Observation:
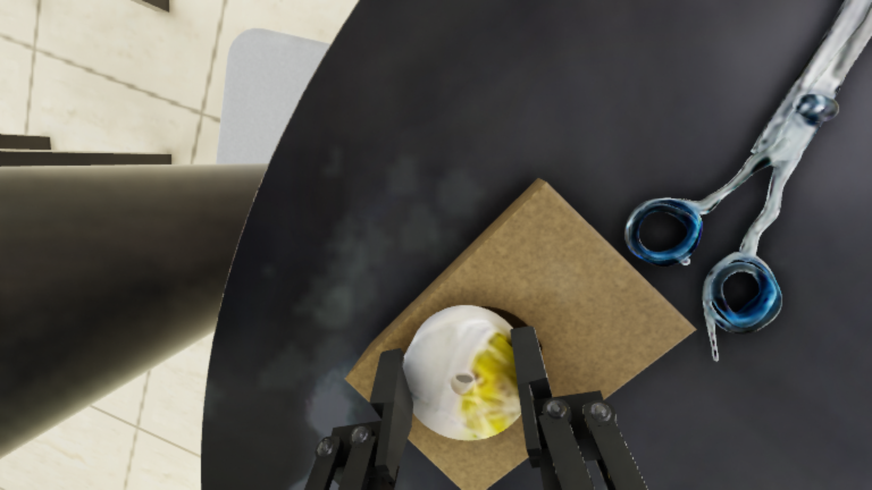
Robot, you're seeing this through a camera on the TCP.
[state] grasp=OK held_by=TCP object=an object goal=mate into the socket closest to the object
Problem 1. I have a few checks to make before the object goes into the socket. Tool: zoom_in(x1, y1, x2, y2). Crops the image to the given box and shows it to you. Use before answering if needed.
zoom_in(300, 210, 580, 490)
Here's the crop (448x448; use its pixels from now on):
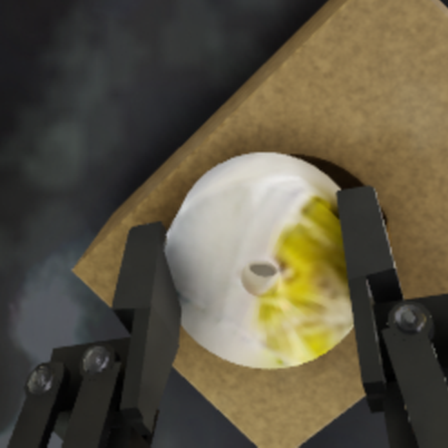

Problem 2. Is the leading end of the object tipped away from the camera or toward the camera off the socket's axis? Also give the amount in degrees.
1° away

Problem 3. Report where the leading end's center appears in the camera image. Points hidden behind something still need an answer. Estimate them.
(268, 237)

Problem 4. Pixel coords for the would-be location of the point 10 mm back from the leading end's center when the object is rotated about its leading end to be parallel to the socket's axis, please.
(264, 260)

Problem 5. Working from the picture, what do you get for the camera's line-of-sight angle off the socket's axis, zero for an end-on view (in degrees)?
27

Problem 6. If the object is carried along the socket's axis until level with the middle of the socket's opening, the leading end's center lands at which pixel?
(269, 235)

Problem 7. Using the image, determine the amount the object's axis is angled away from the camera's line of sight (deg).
26

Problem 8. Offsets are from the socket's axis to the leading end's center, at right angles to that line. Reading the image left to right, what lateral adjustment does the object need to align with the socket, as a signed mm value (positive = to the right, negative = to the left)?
+6.0 mm

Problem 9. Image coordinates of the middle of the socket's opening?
(295, 242)

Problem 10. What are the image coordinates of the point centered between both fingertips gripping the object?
(257, 238)

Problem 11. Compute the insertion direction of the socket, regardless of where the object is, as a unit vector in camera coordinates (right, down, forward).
[0.16, -0.20, 0.97]

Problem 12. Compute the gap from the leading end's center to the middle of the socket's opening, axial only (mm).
1.1
